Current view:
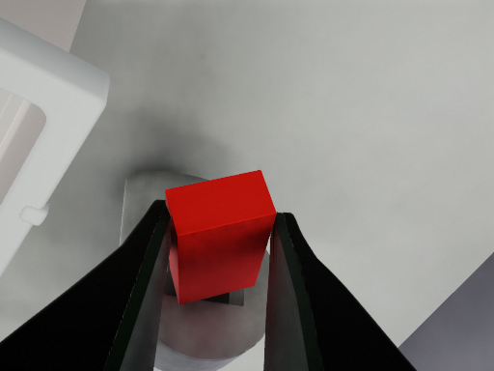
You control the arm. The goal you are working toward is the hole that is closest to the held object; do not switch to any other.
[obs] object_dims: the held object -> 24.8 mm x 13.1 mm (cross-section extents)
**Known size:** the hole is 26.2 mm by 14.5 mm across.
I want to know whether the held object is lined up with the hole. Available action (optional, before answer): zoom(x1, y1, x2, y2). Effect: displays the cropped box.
zoom(140, 140, 360, 360)
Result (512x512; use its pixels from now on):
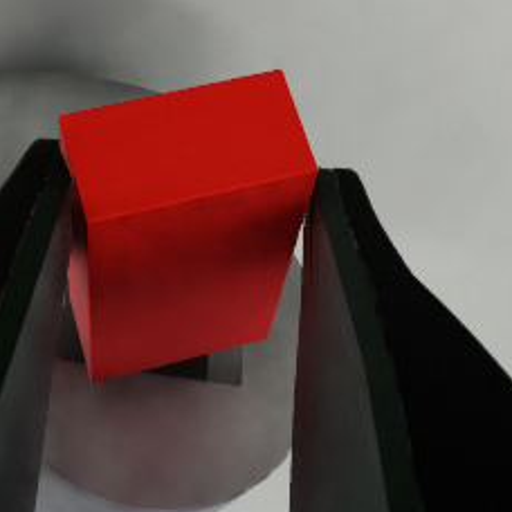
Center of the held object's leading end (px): [168, 317]
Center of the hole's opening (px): [155, 323]
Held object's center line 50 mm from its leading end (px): [188, 143]
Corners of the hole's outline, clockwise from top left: [68, 261], [244, 290], [241, 386], [58, 360]
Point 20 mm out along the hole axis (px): [201, 269]
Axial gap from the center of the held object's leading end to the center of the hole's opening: 4.5 mm
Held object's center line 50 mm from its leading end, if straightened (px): [311, 153]
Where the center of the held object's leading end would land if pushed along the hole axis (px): [159, 328]
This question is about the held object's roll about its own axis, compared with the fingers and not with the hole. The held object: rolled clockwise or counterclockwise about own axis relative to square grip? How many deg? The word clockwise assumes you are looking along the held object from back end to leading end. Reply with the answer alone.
Counterclockwise, 20°
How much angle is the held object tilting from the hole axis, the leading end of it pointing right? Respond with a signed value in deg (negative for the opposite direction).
15
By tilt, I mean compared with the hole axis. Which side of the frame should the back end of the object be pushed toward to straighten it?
Right
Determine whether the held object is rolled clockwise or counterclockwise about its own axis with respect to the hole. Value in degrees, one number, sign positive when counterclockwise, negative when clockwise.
18
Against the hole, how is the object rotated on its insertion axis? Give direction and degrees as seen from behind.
Anticlockwise 18°
